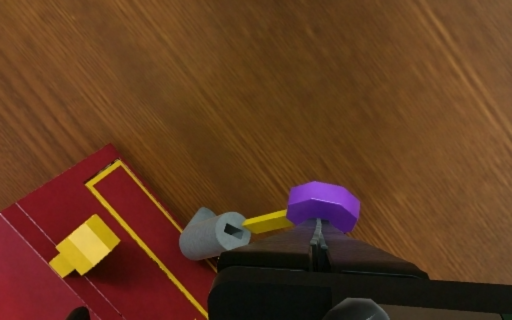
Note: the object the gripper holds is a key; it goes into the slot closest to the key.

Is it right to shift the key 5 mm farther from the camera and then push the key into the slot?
No. That move goes the wrong way. Swing the key's back end 14° closer to the camera, pivoting on its leading end. Move the key 5 mm closer to the camera. Then guide it straight in.
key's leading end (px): (246, 227)
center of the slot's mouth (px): (233, 231)
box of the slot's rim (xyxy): [223, 222, 243, 239]
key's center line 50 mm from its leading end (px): (343, 204)
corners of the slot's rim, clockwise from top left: (226, 222), (243, 231), (241, 239), (223, 231)
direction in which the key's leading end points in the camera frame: [-0.72, 0.26, 0.65]
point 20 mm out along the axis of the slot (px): (258, 224)
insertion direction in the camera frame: [-0.53, 0.26, 0.81]
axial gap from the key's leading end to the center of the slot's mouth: 2 mm
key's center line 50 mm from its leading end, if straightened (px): (320, 206)
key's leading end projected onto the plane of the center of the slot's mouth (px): (244, 228)
